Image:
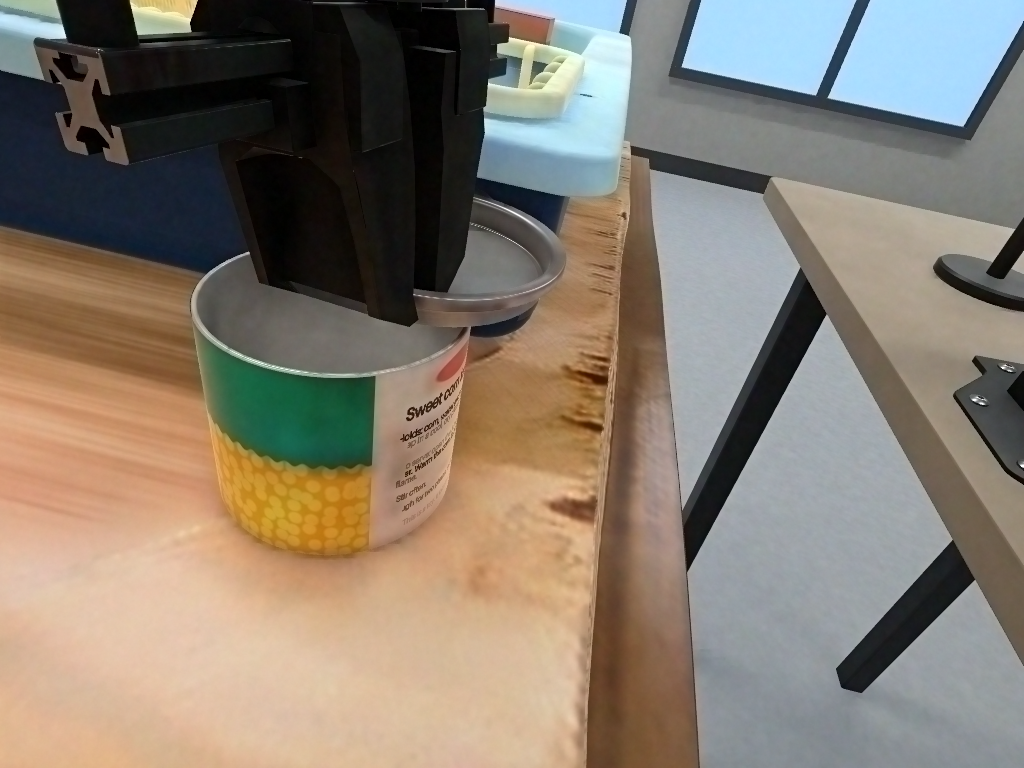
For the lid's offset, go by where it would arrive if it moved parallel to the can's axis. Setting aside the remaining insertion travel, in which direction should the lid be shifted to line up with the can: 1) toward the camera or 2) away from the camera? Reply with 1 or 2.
1

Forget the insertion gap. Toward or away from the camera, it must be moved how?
Toward the camera

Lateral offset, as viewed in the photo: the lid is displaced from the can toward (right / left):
Right

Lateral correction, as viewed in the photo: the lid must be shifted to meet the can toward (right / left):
Left

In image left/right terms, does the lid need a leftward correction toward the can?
Yes
